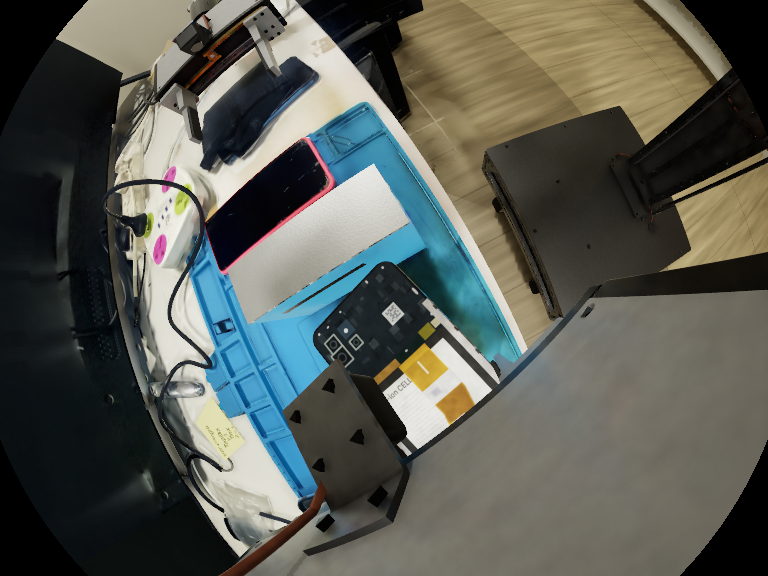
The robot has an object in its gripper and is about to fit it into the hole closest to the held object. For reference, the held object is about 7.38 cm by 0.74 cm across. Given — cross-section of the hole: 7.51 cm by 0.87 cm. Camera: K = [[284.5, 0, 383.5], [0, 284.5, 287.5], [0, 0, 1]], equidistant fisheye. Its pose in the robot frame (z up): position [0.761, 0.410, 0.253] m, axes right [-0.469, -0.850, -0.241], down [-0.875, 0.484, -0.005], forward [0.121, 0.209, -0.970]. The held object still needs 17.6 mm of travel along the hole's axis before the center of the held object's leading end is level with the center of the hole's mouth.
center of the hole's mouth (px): (321, 290)
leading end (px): (346, 298)
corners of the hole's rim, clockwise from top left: (281, 314), (363, 263), (366, 264), (287, 313)
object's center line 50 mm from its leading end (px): (399, 359)
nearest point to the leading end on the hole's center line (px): (332, 311)
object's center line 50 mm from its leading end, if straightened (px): (383, 369)
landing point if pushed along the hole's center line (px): (334, 274)
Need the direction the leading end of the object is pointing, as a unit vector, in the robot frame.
[0.95, 0.28, -0.14]
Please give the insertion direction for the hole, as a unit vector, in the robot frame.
[1.00, 0.00, 0.00]
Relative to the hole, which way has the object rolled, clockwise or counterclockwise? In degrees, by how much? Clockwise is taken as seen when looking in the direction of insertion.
0°
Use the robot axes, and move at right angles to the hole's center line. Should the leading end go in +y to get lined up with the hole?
yes
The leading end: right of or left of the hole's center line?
right
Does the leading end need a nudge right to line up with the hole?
no
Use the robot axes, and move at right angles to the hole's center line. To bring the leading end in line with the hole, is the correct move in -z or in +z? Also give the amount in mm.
-z, 18.0 mm
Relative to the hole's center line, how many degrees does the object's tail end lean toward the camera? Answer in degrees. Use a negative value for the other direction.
14
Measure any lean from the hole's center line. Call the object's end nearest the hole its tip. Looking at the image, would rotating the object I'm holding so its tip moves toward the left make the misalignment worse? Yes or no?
Yes
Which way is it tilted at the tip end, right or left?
left
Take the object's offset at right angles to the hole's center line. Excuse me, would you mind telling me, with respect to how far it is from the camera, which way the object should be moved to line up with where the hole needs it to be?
Farther from the camera
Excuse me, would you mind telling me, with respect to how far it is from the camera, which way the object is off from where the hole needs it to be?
Too near the camera
